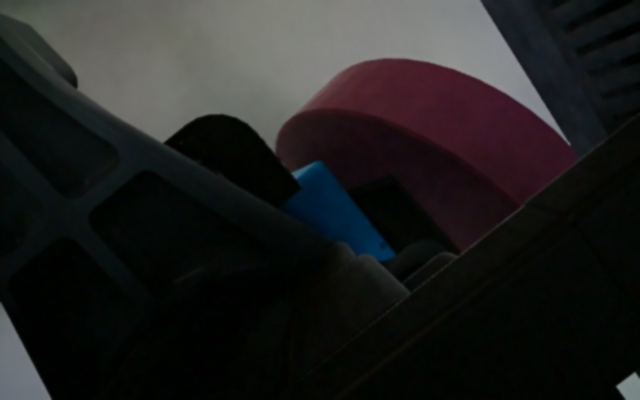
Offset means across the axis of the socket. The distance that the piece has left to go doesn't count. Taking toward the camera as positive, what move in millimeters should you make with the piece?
-7.9 mm
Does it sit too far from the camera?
No.
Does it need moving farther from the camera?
Yes.
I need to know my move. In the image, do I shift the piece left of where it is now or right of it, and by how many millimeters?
Right of it, 21.8 mm
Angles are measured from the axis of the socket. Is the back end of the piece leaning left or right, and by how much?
Left, 7°
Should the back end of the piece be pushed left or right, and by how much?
Right, 7°
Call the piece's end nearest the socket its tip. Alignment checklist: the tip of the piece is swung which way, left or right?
right
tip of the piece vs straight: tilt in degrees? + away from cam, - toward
-7°
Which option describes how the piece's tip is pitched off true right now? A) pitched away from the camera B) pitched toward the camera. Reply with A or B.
B
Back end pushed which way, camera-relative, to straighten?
Toward the camera.
